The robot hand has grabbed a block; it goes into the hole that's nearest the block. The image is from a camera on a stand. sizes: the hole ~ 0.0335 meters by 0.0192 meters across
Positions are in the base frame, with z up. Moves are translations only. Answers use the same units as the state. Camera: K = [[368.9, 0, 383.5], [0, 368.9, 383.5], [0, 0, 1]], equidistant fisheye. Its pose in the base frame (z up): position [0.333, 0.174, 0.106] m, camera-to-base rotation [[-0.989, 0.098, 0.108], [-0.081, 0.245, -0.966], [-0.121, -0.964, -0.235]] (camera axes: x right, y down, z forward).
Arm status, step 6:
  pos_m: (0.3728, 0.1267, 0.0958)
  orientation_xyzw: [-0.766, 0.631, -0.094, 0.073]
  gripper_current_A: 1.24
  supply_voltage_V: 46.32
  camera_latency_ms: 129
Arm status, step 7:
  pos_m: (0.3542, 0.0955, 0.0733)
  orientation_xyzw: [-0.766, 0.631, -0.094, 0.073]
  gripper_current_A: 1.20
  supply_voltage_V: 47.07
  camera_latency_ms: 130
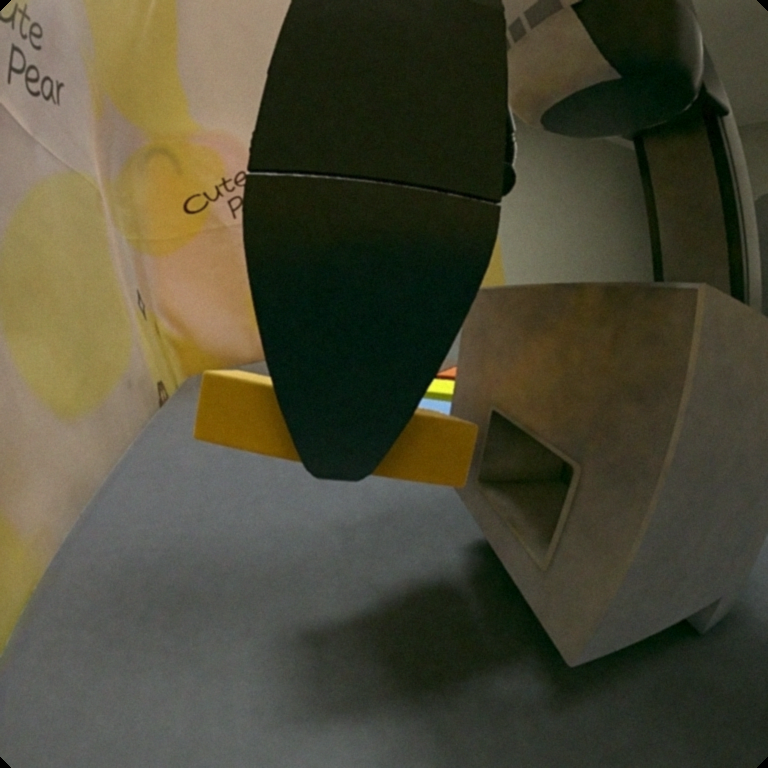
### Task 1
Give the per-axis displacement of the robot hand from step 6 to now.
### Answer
(-0.0186, -0.0312, -0.0225)
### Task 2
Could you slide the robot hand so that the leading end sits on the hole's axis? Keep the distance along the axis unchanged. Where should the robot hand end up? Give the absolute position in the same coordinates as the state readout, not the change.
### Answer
(0.3492, 0.1161, 0.0748)
